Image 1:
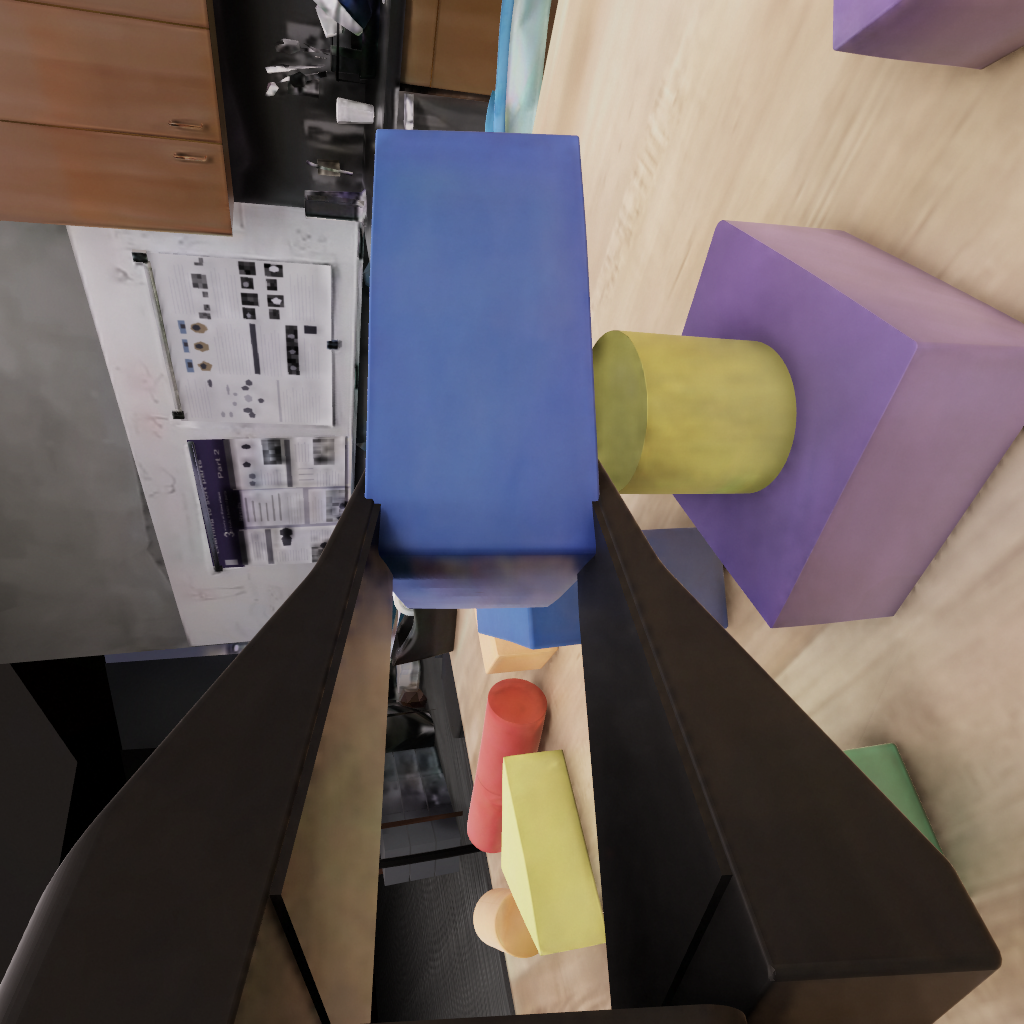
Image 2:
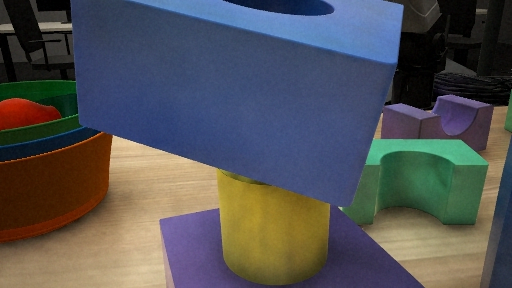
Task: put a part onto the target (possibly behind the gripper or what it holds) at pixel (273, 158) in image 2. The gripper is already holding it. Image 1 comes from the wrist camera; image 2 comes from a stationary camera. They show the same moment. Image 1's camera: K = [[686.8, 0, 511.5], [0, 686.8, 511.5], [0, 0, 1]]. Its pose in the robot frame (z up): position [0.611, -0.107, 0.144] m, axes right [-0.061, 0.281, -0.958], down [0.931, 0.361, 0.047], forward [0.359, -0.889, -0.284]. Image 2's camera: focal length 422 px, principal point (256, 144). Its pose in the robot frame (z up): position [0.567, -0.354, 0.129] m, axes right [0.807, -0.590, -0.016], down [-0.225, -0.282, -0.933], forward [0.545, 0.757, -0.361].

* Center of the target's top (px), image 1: (608, 413)
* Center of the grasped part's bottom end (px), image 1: (562, 413)
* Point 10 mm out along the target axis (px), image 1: (568, 413)
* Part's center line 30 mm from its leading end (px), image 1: (423, 413)
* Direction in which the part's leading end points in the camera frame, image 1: [1.00, -0.01, 0.07]
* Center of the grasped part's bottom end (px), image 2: (251, 109)
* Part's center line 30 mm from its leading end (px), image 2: (266, 18)
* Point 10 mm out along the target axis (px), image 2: (273, 129)
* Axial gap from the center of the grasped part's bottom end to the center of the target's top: 15 mm
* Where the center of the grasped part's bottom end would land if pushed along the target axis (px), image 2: (252, 152)
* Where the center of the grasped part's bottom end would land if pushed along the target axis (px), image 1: (625, 412)
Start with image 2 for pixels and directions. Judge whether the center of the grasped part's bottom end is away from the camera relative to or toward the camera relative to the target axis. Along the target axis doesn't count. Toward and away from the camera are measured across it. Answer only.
Away
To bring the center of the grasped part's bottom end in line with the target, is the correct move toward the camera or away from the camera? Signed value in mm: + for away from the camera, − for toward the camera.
-6
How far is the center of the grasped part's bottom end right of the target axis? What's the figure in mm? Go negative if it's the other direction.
-7
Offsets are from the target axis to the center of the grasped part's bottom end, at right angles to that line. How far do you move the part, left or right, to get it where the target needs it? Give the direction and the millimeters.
7 mm right
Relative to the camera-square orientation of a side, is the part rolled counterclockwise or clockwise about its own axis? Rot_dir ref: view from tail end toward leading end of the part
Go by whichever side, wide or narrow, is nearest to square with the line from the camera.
Clockwise
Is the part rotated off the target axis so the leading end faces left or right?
Left
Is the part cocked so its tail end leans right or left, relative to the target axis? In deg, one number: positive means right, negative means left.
10
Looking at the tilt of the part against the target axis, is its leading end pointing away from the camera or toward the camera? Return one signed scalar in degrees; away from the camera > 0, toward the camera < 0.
9
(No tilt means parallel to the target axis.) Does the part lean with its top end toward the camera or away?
toward
